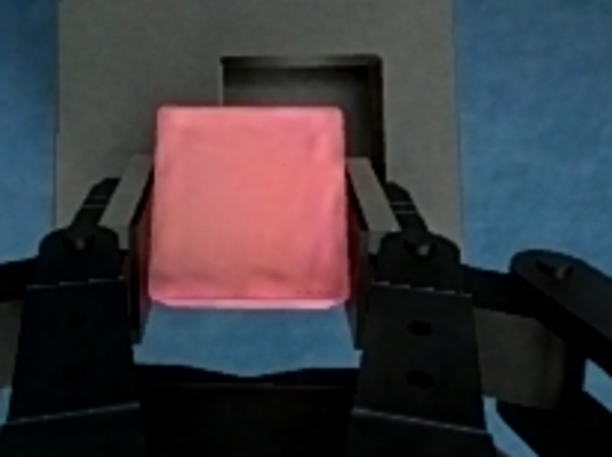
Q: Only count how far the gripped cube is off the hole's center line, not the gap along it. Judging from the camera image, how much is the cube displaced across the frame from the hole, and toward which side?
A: 12.6 mm toward the left

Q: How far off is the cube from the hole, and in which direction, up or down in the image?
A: 20.7 mm down

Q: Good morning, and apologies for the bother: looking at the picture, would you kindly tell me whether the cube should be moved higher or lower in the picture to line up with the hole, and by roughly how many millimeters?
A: Higher, by 20.7 mm

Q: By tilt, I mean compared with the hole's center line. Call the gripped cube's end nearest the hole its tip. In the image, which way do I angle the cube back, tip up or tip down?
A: Tip up
